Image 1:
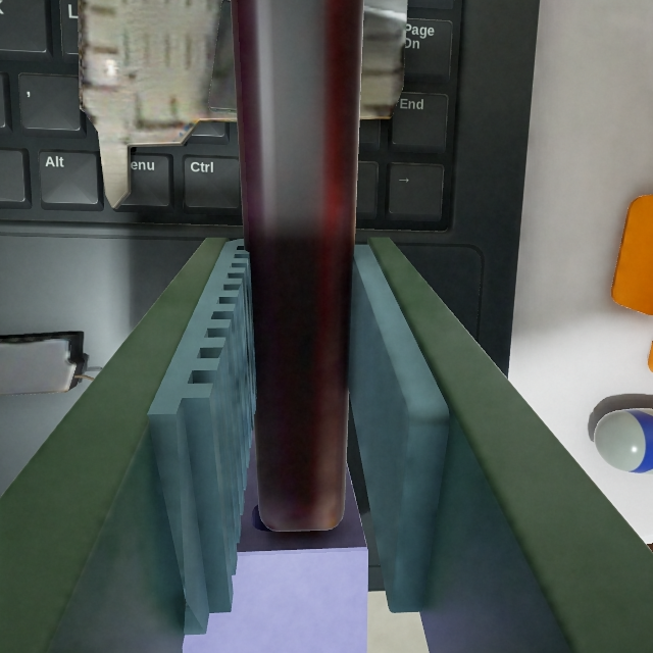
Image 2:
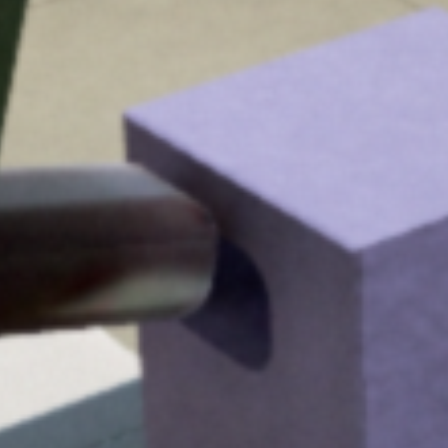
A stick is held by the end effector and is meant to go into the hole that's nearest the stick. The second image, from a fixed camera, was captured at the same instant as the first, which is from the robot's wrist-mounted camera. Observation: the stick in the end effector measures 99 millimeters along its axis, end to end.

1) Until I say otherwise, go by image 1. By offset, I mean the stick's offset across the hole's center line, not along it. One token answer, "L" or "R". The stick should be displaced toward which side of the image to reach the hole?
L
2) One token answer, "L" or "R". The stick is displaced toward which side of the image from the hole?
R
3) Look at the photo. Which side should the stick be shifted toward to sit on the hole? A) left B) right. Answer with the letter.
A
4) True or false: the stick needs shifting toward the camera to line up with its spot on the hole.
False
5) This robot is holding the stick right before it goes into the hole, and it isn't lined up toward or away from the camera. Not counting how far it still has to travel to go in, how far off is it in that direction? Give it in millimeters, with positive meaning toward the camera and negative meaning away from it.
+5 mm
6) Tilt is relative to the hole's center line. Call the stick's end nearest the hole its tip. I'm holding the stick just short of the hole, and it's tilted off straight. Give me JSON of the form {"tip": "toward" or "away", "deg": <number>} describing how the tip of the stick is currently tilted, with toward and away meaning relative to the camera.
{"tip": "away", "deg": 15}
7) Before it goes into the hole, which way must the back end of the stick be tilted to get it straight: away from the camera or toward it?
The back end must be tilted 15° away from the camera.
